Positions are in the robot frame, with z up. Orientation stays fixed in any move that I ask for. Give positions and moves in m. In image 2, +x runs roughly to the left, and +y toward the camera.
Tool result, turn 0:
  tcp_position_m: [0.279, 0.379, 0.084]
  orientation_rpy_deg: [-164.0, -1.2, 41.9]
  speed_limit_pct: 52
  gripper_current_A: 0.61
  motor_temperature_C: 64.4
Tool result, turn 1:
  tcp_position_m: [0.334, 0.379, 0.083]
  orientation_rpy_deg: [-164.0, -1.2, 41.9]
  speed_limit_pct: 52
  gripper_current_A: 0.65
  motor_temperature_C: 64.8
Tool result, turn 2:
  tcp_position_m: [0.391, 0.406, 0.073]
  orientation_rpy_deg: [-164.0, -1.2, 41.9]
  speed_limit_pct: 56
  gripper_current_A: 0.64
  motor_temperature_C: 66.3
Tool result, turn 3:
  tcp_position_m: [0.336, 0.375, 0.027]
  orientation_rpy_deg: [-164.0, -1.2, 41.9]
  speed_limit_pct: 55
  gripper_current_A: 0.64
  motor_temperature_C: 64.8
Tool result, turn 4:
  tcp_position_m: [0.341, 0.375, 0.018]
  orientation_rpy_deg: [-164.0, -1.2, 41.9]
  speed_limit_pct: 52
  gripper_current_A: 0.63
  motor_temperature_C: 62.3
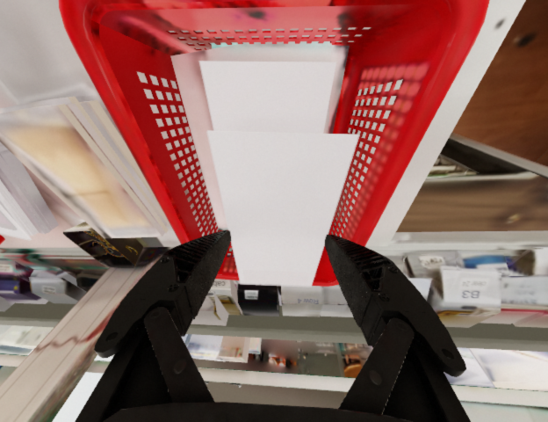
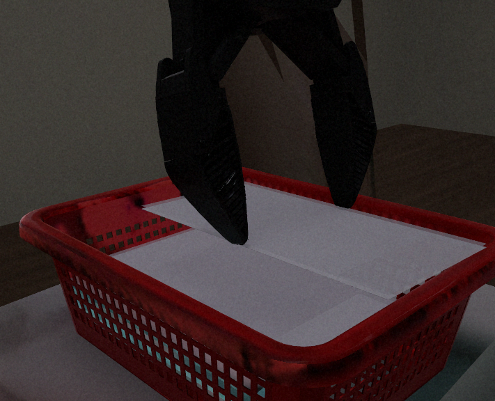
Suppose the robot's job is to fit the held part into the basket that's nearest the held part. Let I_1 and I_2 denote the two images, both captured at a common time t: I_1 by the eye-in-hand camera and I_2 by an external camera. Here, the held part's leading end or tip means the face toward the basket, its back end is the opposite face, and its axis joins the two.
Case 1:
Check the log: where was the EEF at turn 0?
[0.279, 0.379, 0.084]

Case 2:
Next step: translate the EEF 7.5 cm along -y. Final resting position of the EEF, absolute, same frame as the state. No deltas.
[0.341, 0.300, 0.018]

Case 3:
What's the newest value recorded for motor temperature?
62.3 C
